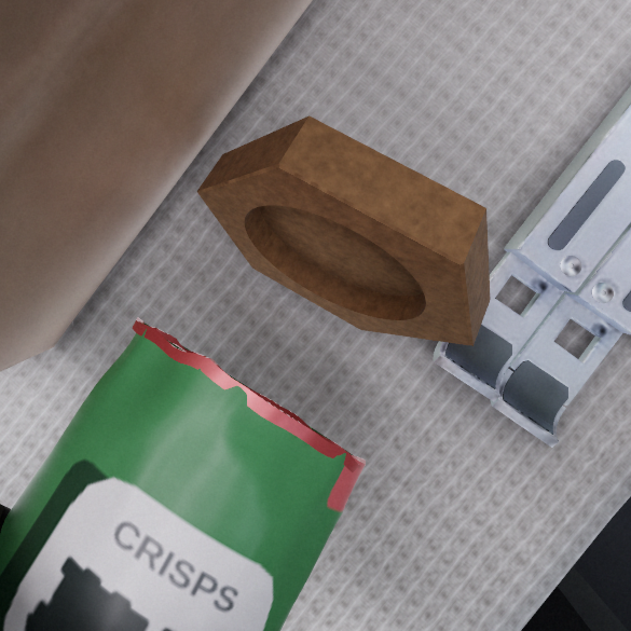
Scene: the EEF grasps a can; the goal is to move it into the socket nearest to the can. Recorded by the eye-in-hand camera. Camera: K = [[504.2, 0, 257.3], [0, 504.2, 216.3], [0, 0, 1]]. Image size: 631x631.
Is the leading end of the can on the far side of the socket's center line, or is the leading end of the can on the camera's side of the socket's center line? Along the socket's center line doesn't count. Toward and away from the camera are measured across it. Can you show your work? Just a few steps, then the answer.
Leading end at [250, 382], socket at [329, 267]
Gap along the axis ≈ 51.0 mm
Pushed straight in, it lands at [335, 225]
Its miss has a component of 39.2 px towards the camera
Scale that way ≈ 1.23 px/mm
Offset = 39.2 / 1.23 = 31.9 mm
Answer: Camera's side

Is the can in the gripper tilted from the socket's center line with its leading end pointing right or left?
Right

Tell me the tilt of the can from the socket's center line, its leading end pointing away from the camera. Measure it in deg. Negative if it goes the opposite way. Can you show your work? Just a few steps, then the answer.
Leading end at [250, 382]
50 mm back along its center line: [137, 578]
If it were straight, that would be at [137, 589]
The difference has a component of 7.4 px away from the camera
At about 1.36 px/mm, that's 7.4 / 1.36 = 5.4 mm
Its back end leans asin(5.4 / 50) = 6° that way, so its leading end points towards the camera
Answer: -6

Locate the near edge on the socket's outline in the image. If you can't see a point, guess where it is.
[350, 229]

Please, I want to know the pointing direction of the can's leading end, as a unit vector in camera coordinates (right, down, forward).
[0.52, -0.81, 0.27]

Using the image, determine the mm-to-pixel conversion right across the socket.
2.9
